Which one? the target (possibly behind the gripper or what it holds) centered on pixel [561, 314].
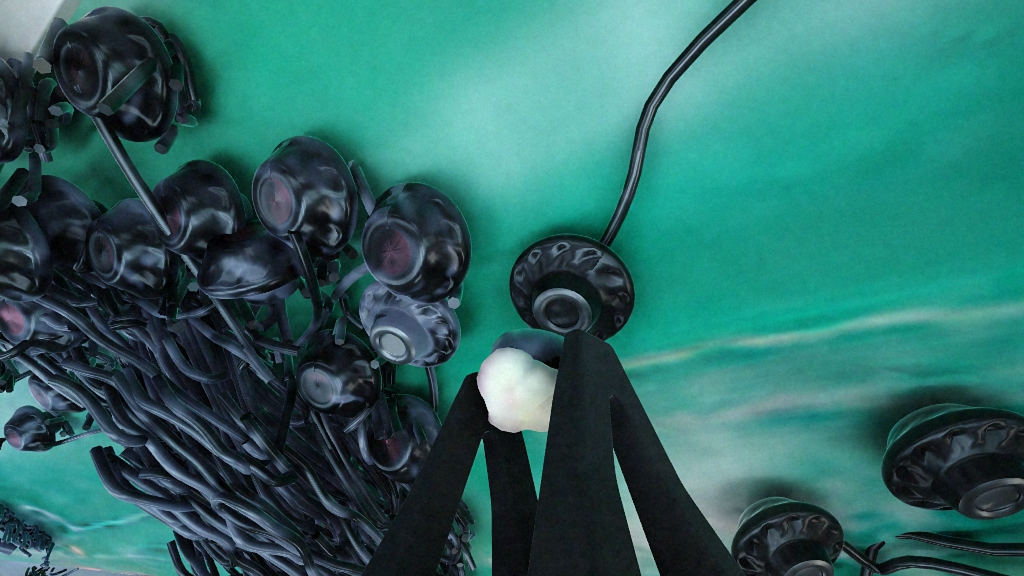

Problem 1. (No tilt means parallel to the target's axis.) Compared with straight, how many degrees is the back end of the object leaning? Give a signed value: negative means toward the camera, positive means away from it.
+12°
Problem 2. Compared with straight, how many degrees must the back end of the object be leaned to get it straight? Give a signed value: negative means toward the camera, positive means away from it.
-12°
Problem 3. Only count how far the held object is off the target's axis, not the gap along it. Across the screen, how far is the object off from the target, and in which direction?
1.4 mm to the left
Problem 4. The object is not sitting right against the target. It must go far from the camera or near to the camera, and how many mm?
Far from the camera, by 0.9 mm.
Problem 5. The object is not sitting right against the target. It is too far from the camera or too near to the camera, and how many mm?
Too near to the camera, by 0.9 mm.
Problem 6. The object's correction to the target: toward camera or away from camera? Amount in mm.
Away from camera, 0.9 mm.
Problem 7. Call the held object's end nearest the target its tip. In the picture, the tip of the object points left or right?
left
